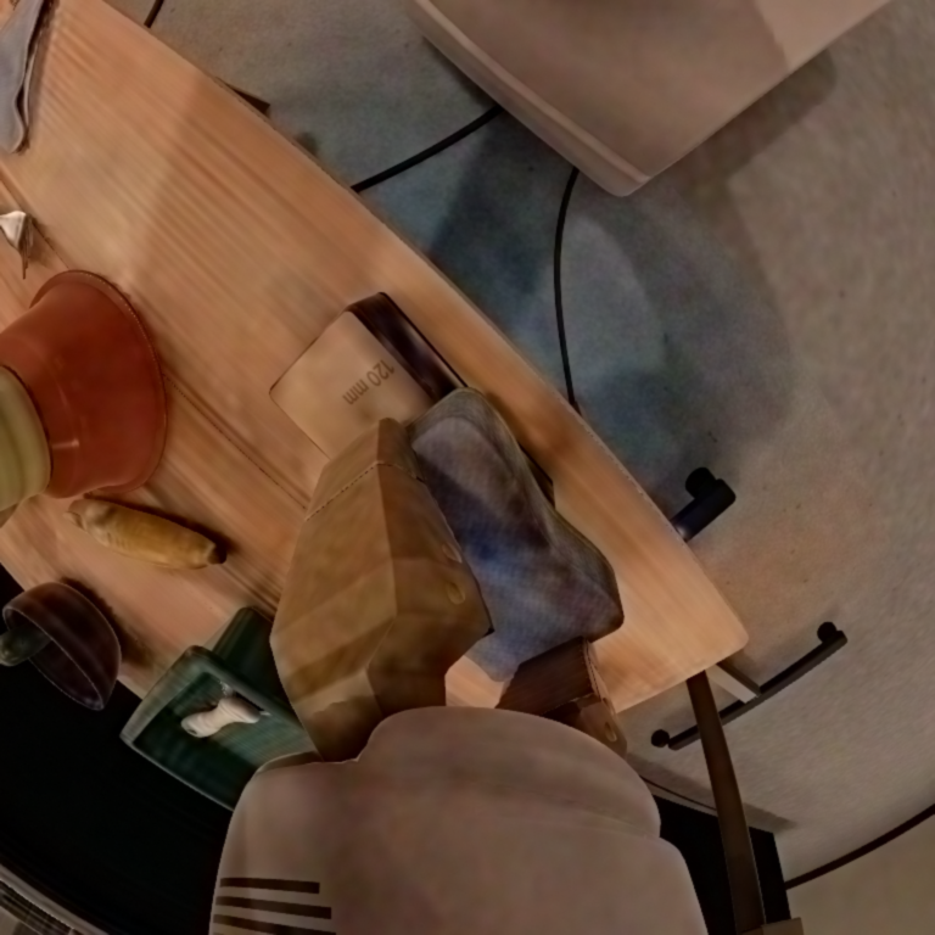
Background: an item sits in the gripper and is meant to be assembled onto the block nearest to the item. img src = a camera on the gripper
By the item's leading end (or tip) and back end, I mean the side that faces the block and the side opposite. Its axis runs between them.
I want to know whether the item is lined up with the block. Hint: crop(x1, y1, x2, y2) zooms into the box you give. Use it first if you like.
crop(190, 290, 740, 840)
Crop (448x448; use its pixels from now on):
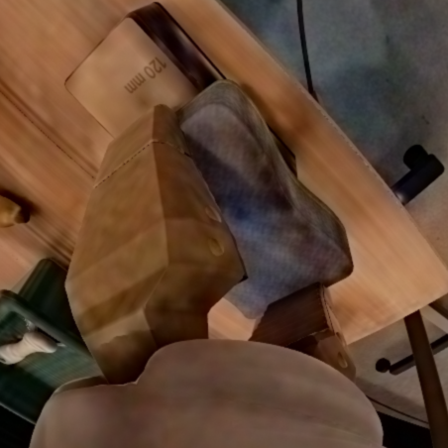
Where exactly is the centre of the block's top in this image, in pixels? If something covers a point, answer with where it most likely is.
(181, 141)
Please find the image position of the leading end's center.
(238, 198)
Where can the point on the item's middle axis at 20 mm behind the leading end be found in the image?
(235, 221)
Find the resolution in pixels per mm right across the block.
2.0
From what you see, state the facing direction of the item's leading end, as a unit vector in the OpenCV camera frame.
[0.09, -0.45, 0.89]
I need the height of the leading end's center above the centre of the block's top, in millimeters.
1.7
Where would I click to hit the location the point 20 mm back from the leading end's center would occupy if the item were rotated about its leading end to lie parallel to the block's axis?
(235, 222)
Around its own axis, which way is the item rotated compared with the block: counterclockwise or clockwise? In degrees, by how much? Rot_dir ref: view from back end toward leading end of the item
3° clockwise
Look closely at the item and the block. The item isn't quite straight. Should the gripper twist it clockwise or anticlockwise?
anticlockwise
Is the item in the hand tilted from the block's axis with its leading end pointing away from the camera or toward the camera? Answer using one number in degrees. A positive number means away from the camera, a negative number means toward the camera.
1
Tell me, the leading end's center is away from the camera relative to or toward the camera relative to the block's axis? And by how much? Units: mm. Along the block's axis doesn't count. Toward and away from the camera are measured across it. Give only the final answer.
23.6 mm away
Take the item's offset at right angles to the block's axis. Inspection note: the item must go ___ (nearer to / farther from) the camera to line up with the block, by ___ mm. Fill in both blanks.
Nearer to, 23.6 mm
